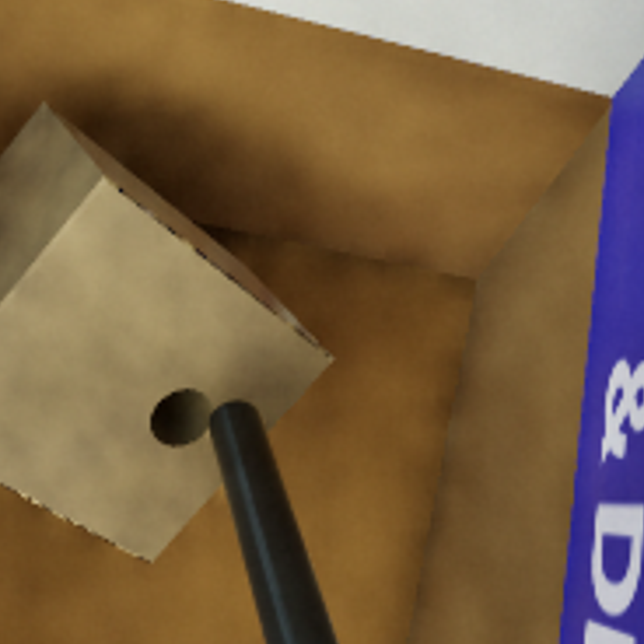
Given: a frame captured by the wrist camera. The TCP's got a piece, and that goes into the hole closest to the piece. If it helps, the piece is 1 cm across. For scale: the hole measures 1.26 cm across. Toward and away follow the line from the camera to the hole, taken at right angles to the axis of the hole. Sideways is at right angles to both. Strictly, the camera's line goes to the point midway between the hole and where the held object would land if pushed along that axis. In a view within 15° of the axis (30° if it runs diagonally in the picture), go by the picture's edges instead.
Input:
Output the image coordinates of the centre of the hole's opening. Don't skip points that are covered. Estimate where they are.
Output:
(182, 418)
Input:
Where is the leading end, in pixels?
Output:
(232, 415)
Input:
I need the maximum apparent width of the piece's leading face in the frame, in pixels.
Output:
50 px
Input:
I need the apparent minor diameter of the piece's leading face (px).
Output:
40 px
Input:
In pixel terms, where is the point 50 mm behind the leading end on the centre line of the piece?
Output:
(292, 613)
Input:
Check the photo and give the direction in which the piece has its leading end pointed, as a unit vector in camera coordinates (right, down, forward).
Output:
[-0.16, -0.57, 0.81]
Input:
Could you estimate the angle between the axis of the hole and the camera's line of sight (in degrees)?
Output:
36°
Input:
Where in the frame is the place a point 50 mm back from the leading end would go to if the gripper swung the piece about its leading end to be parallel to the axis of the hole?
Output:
(354, 586)
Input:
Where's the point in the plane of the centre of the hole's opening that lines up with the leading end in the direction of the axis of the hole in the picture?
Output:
(218, 395)
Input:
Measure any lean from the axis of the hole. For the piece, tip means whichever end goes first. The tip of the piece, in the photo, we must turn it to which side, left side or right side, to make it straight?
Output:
left
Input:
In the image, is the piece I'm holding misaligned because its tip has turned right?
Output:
Yes
